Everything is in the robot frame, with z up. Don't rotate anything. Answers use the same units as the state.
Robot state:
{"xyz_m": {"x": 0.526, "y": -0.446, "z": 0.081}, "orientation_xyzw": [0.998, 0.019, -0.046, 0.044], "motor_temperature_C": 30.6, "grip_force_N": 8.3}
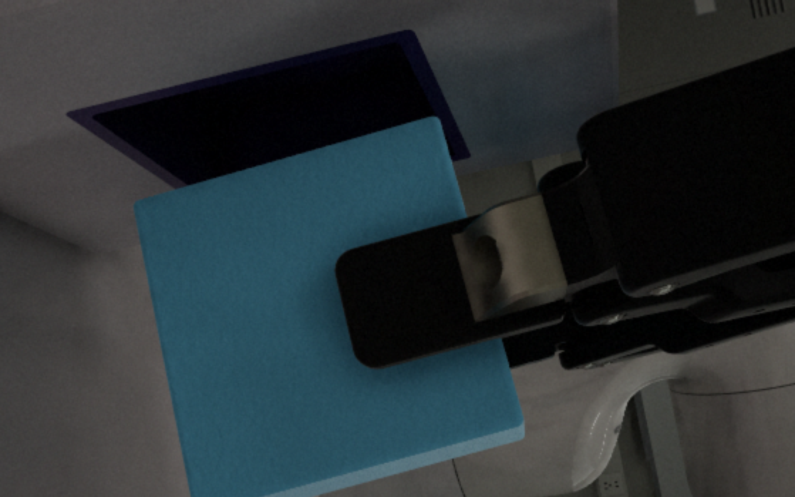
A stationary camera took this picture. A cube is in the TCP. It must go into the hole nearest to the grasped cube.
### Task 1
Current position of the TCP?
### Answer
{"x": 0.526, "y": -0.446, "z": 0.081}
